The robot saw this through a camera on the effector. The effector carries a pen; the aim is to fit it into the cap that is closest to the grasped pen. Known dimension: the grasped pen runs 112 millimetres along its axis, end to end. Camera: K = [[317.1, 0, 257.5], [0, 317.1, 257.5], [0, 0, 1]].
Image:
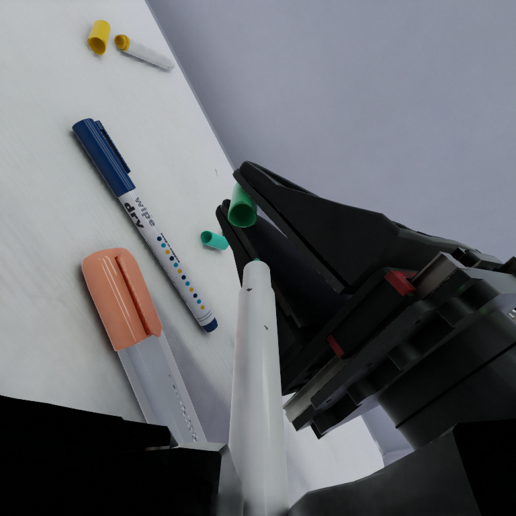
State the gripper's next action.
Tilt the pen's tail end 5° toward the camera, pivoting on its leading end. Move the pen 6.4 mm left and 8.5 mm toward the camera. Then slide it straight in.
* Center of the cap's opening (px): [242, 215]
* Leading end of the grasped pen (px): [256, 259]
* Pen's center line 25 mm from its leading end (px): [256, 307]
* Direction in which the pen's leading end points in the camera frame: [-0.01, -0.60, 0.80]
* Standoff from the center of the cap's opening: 19.4 mm
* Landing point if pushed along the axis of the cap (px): [256, 234]
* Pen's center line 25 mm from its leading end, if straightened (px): [256, 302]
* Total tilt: 5°
